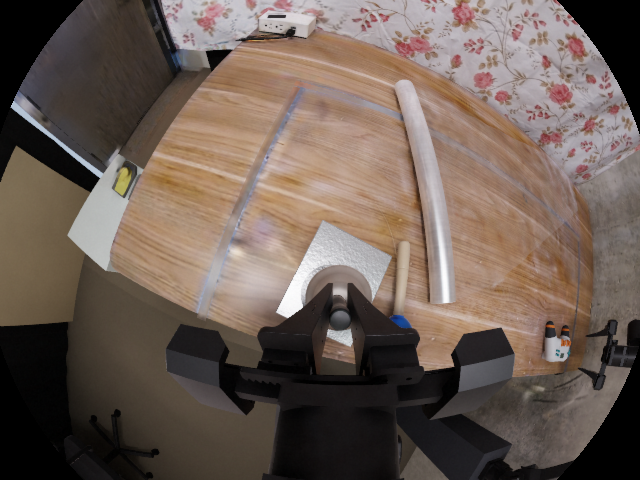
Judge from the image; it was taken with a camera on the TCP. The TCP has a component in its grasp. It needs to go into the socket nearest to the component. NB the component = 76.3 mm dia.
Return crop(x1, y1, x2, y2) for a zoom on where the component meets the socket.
crop(260, 180, 460, 380)
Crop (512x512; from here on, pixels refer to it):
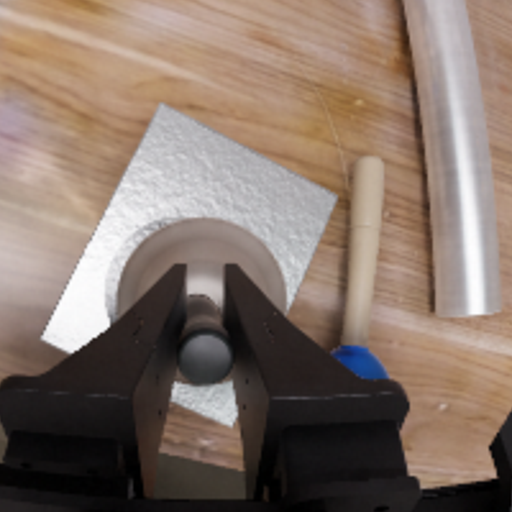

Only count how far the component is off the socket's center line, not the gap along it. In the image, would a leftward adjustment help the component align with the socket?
Yes

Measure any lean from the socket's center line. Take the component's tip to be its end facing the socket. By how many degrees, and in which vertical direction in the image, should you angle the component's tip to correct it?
3° down

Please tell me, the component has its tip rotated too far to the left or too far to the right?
Too far to the right.

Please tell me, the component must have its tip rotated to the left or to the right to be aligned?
To the left.

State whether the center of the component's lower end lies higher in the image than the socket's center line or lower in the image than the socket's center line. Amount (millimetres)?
lower, 3 mm

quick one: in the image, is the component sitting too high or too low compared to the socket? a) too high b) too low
b
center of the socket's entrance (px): (181, 292)
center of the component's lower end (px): (201, 302)
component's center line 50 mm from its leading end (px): (202, 316)
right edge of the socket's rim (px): (256, 291)
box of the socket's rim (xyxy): [104, 216, 255, 368]
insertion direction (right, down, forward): [-0.13, 0.19, 0.97]
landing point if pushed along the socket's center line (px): (188, 298)
